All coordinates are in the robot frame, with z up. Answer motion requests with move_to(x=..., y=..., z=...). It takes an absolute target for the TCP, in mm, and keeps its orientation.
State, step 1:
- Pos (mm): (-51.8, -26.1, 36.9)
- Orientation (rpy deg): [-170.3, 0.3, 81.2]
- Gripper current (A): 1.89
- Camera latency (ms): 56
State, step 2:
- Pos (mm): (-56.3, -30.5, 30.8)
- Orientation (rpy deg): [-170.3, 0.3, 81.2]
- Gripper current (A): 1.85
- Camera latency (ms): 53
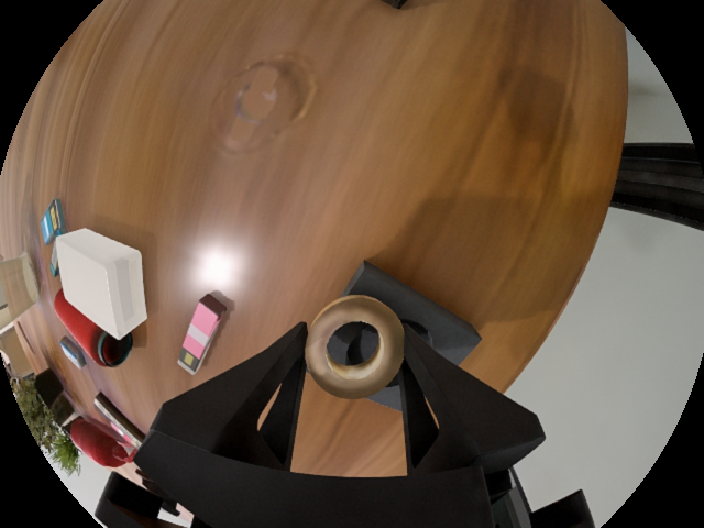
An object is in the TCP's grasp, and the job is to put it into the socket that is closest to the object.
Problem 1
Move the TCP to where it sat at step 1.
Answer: move_to(x=-51.8, y=-26.1, z=36.9)
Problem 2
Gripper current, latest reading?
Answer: 1.85 A
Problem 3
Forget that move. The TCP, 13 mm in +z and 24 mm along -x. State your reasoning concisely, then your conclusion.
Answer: Now at (-56.3, -30.5, 30.8)
Move by (-24.0, 0.0, 13.0)
x: -56.3 - 24.0 = -80.3
y: -30.5 + 0.0 = -30.5
z: 30.8 + 13.0 = 43.8
Answer: move_to(x=-80.3, y=-30.5, z=43.8)
